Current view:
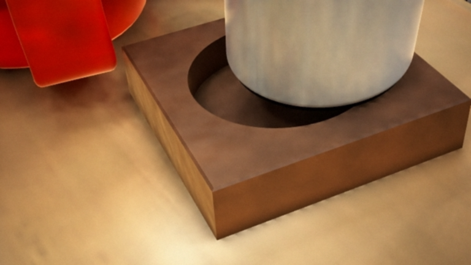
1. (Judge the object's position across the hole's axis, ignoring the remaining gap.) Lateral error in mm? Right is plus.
14 mm

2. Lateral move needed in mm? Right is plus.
-14 mm

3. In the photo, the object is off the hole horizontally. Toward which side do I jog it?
The left side

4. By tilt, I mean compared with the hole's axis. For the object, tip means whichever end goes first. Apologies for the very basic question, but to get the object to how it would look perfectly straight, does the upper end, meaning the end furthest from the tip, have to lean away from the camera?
Yes

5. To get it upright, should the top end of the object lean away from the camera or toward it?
away

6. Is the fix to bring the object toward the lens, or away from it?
Toward the lens, 6 mm.

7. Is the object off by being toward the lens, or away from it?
Away from the lens, 6 mm.
